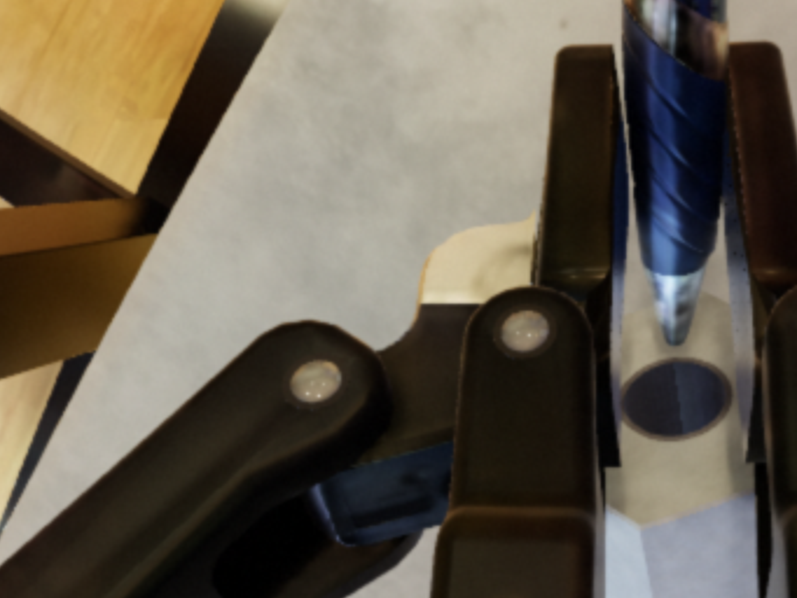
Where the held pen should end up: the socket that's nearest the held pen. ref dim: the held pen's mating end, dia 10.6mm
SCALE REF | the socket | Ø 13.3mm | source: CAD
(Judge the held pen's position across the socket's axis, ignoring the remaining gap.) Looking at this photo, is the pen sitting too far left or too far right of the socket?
It's sitting too far right.
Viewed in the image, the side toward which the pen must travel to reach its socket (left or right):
Left
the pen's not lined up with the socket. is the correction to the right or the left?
to the left
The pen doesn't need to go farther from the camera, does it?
No, it doesn't.
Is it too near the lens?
No
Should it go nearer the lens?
Yes
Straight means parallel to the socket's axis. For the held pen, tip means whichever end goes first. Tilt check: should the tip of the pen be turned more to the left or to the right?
right
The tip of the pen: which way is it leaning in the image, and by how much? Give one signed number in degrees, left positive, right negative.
6°
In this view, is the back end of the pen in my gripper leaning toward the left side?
No
